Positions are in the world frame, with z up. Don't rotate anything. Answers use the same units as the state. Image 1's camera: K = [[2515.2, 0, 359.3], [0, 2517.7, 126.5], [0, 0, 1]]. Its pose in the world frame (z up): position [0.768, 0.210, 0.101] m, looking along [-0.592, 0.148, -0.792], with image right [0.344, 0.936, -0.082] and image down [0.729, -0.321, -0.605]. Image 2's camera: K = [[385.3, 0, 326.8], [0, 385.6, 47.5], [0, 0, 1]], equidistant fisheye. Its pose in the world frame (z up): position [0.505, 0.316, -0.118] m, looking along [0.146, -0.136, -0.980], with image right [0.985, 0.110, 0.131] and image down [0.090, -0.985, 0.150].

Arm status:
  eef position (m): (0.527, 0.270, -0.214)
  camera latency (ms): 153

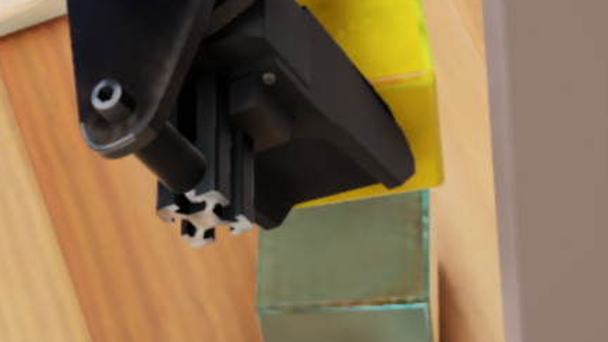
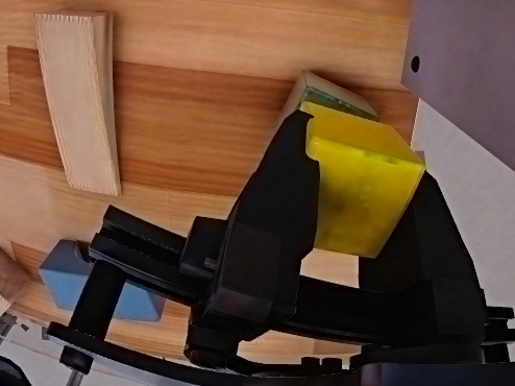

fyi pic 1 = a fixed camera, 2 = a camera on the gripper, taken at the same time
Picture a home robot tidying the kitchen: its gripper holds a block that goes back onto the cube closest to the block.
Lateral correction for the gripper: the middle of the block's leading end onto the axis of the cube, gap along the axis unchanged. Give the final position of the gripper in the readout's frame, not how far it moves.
(0.529, 0.267, -0.214)
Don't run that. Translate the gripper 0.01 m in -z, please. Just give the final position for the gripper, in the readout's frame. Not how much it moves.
(0.527, 0.270, -0.224)
